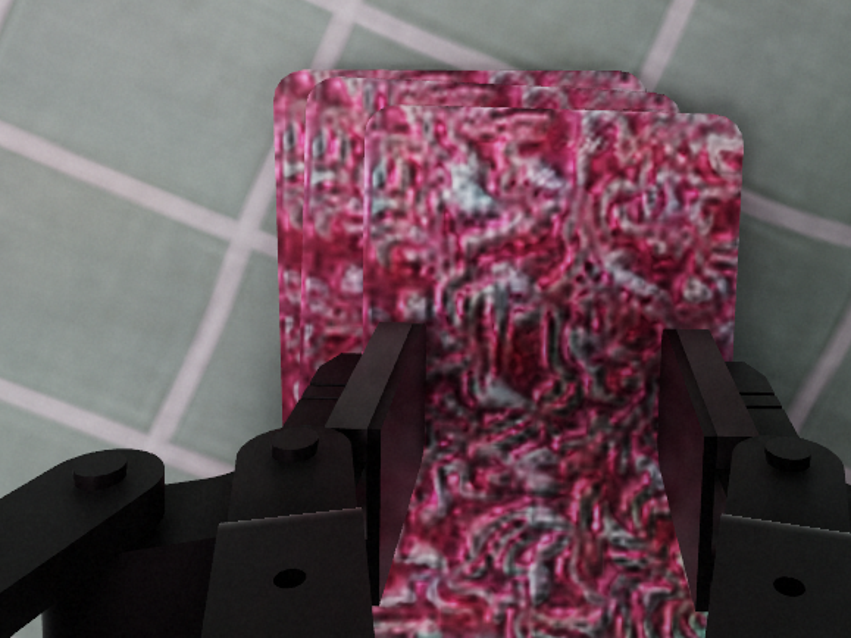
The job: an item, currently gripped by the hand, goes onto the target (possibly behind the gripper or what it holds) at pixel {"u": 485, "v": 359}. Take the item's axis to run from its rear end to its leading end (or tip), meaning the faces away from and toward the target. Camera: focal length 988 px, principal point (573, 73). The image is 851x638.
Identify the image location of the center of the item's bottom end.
(479, 383)

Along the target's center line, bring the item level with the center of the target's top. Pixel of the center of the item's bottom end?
(479, 379)

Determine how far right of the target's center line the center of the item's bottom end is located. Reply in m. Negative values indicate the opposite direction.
-0.0006

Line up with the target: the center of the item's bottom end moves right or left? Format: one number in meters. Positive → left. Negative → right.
-0.0006

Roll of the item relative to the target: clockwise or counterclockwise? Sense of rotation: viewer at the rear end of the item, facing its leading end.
Counterclockwise

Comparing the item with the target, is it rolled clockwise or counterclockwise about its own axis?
Counterclockwise

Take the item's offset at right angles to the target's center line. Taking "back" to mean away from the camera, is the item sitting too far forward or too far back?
too far back

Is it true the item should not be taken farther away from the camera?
Yes

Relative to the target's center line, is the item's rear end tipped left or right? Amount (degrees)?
0 degrees

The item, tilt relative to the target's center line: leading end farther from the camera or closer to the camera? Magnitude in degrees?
Farther, 1 degree

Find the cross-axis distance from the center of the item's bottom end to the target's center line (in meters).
0.0034 m
